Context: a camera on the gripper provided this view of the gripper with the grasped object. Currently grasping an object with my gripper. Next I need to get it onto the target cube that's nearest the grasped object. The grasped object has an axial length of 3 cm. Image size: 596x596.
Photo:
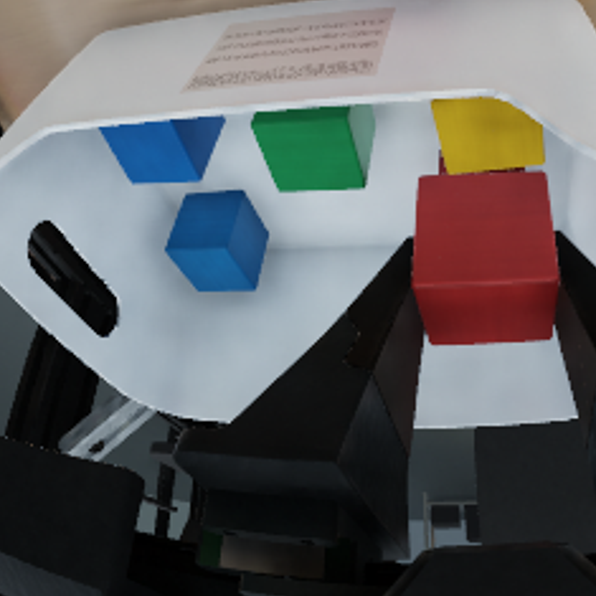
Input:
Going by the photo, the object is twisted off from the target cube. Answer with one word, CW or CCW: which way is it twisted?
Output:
CW

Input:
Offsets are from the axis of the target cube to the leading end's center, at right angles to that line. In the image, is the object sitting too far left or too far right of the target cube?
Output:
Left

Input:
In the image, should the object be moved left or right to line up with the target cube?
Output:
Right

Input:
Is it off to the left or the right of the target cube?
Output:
left
